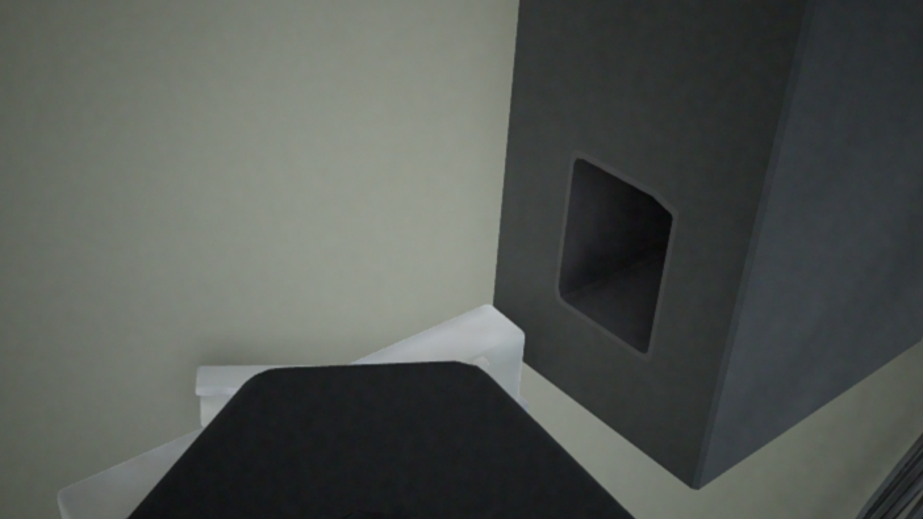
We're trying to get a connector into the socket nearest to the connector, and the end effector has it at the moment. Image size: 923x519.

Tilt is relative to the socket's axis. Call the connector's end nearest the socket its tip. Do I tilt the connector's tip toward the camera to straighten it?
No.
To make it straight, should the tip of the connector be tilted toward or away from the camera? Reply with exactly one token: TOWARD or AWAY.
AWAY
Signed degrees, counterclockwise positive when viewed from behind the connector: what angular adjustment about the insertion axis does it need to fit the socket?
+2
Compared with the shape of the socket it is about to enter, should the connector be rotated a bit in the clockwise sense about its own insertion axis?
No
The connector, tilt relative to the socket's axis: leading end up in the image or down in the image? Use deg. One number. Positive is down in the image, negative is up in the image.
0
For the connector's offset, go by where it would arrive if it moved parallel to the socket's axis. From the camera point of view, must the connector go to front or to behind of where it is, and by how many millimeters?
To front, 3.9 mm
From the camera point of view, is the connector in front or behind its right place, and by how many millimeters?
Behind, 3.9 mm
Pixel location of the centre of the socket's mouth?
[611, 255]
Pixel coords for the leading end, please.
[512, 358]
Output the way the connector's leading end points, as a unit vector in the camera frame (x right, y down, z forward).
[0.79, -0.31, 0.53]
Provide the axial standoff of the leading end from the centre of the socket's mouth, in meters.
0.0091
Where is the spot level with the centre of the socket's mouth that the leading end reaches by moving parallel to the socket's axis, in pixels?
[601, 316]
